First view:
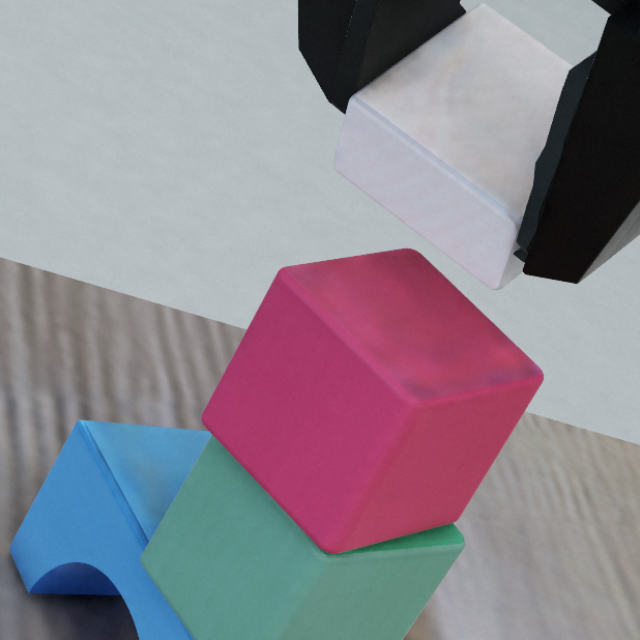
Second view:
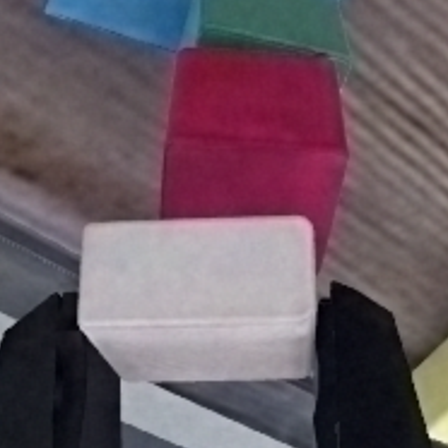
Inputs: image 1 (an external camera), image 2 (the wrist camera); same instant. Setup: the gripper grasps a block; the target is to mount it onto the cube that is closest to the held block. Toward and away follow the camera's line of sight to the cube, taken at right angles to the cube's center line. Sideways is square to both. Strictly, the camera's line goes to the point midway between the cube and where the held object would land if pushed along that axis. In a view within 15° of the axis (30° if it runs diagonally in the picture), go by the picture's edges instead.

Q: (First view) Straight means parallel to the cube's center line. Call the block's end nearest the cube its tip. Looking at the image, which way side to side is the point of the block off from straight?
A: Right

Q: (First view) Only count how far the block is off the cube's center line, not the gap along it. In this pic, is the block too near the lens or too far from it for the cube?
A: Too far

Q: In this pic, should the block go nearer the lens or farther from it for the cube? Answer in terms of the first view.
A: Nearer

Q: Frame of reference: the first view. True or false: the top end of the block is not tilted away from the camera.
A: True

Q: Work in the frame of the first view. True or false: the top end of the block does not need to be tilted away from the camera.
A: False

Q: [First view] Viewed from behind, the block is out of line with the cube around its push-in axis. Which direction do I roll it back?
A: Clockwise

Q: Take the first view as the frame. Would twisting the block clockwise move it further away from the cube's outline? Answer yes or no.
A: No
